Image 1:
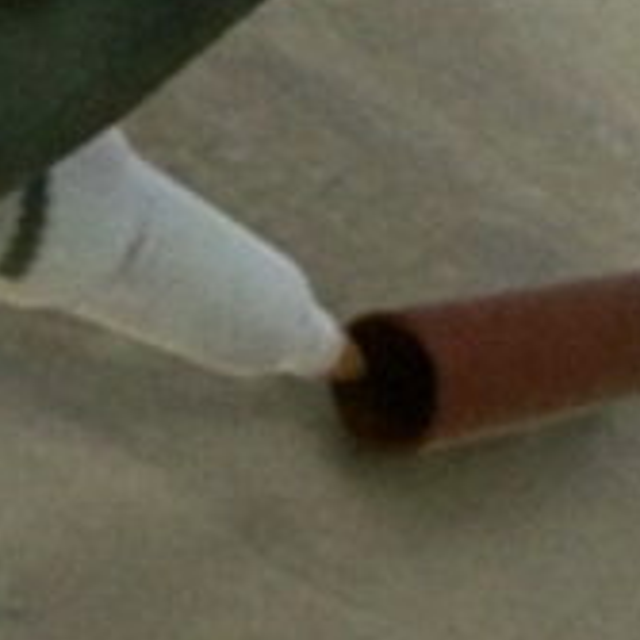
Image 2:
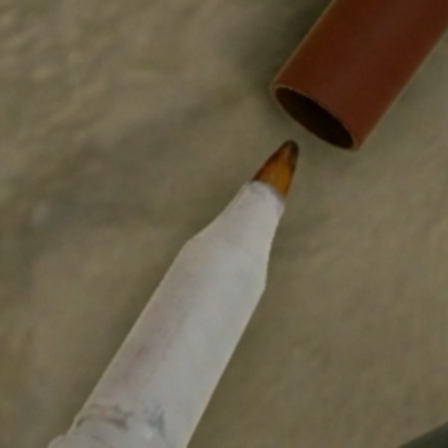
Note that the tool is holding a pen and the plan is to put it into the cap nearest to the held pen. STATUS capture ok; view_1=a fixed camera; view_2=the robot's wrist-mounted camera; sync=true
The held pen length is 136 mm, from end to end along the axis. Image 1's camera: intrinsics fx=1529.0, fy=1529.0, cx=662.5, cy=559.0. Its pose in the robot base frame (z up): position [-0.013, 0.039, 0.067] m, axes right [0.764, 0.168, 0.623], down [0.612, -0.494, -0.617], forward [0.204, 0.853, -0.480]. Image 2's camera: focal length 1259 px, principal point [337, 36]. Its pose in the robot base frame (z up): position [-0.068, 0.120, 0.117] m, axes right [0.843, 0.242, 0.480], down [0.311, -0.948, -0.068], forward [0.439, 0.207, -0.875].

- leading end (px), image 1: [356, 368]
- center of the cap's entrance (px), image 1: [385, 384]
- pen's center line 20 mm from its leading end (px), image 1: [217, 294]
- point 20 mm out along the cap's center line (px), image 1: [182, 425]
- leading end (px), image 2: [293, 143]
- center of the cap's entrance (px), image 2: [314, 118]
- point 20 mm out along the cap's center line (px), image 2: [189, 285]
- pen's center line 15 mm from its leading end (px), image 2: [227, 261]
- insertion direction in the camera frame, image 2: [0.57, -0.75, 0.34]
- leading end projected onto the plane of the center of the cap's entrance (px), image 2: [316, 113]
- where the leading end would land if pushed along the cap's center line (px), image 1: [389, 362]
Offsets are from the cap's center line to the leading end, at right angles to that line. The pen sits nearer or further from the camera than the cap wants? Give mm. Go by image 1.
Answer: Nearer, 1 mm.
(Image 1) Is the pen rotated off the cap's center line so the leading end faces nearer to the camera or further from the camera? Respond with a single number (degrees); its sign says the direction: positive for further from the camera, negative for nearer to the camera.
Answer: 19
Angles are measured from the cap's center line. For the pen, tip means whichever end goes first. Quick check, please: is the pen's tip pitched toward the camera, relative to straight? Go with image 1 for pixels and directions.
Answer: No
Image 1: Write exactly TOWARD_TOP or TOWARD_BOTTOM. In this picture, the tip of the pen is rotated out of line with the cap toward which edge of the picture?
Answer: TOWARD_BOTTOM
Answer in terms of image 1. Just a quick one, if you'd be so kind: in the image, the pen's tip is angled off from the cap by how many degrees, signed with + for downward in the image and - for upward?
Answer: +16°
